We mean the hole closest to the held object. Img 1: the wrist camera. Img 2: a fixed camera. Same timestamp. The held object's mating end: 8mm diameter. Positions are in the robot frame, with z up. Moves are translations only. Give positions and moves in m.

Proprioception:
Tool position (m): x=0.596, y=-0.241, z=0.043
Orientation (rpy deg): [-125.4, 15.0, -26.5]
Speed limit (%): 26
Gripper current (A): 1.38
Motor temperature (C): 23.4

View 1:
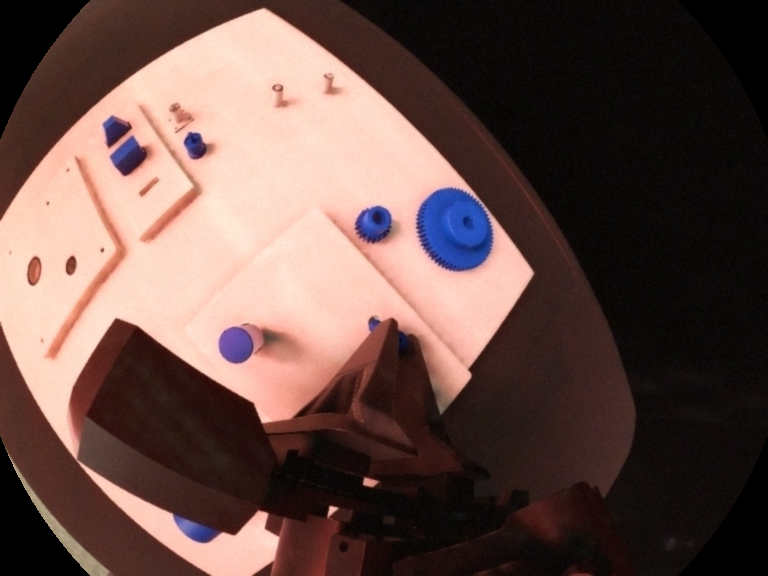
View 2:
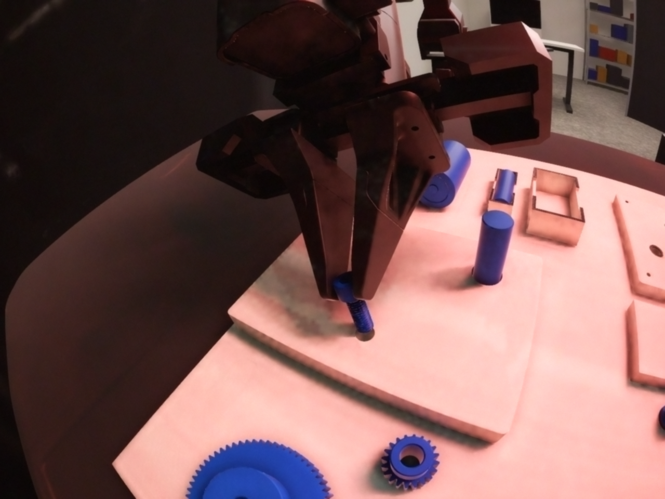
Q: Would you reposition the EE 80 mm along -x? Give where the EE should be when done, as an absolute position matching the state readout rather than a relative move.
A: x=0.516, y=-0.241, z=0.043

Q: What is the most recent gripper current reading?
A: 1.38 A
